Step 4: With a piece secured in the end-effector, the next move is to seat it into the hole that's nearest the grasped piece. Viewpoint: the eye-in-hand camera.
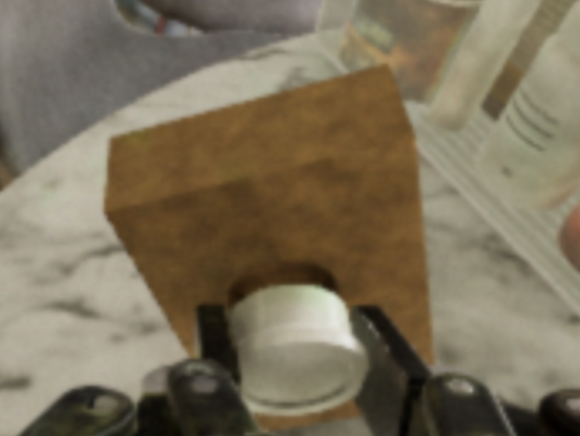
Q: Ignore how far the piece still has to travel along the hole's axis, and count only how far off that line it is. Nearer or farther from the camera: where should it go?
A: farther
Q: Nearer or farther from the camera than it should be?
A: nearer
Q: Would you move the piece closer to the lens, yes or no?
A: No
